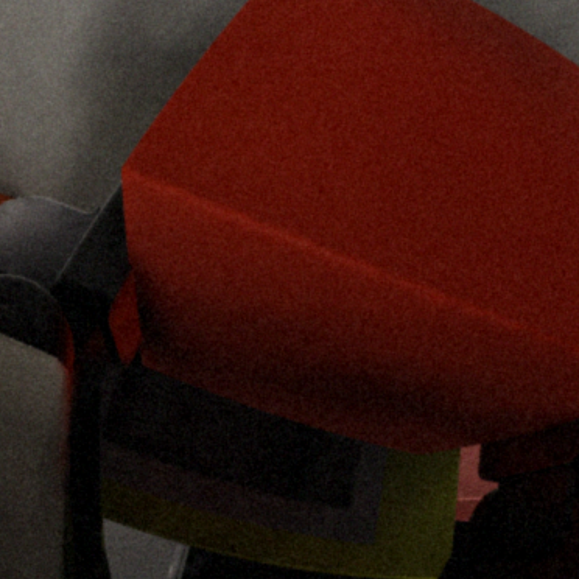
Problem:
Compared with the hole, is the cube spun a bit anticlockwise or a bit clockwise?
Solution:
clockwise

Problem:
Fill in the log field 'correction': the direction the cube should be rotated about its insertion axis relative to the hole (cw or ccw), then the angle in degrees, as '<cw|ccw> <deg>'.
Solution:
ccw 2

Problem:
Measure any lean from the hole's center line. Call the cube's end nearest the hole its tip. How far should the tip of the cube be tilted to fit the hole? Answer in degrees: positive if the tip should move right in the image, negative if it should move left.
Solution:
-5°

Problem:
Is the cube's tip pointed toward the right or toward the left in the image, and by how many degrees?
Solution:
Toward the right, 5°

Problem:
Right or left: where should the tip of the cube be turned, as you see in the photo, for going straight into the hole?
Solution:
left

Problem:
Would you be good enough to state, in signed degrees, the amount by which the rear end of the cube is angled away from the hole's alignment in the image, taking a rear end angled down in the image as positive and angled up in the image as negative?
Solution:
+4°

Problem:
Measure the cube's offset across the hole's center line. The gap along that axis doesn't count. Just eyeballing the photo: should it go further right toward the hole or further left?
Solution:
It should go further left.

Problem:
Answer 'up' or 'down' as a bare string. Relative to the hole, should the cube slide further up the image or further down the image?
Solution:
down
